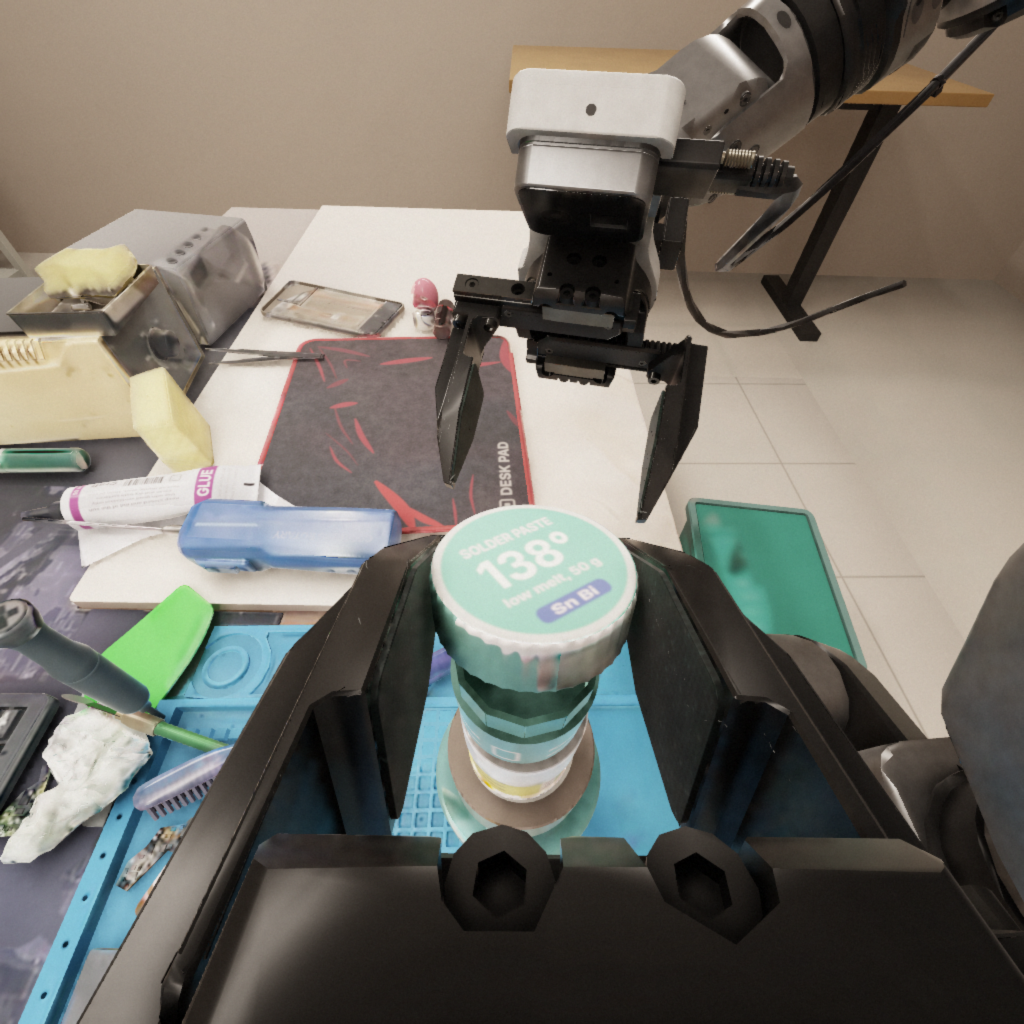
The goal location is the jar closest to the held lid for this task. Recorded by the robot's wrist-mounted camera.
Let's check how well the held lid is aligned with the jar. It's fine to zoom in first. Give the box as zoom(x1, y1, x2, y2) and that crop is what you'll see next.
zoom(370, 500, 690, 820)
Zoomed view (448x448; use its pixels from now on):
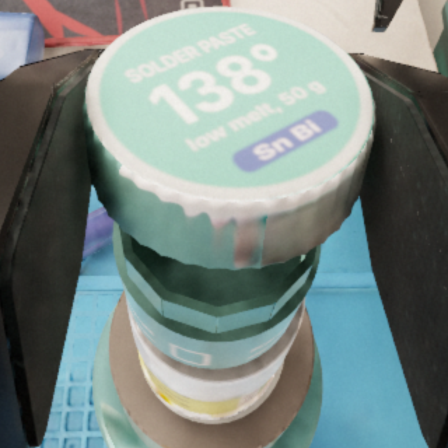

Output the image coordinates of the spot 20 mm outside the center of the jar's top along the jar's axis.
(225, 145)

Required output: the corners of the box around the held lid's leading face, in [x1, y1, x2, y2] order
[88, 65, 362, 271]

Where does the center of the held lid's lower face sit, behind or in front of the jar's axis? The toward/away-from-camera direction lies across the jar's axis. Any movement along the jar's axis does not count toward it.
behind

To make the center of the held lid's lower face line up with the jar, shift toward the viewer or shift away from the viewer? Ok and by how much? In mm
2 mm toward

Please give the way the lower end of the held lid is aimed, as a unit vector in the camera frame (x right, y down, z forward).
[-0.03, 0.81, 0.58]

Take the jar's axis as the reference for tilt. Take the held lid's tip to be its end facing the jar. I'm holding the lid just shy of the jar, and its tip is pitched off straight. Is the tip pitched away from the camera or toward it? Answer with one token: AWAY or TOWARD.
TOWARD

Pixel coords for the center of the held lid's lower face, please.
(224, 151)

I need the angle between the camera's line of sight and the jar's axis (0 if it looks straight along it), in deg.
23

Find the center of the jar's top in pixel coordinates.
(219, 207)

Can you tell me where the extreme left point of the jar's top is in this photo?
(116, 194)

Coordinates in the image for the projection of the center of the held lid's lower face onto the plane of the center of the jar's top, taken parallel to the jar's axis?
(220, 197)

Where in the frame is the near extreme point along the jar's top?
(207, 316)
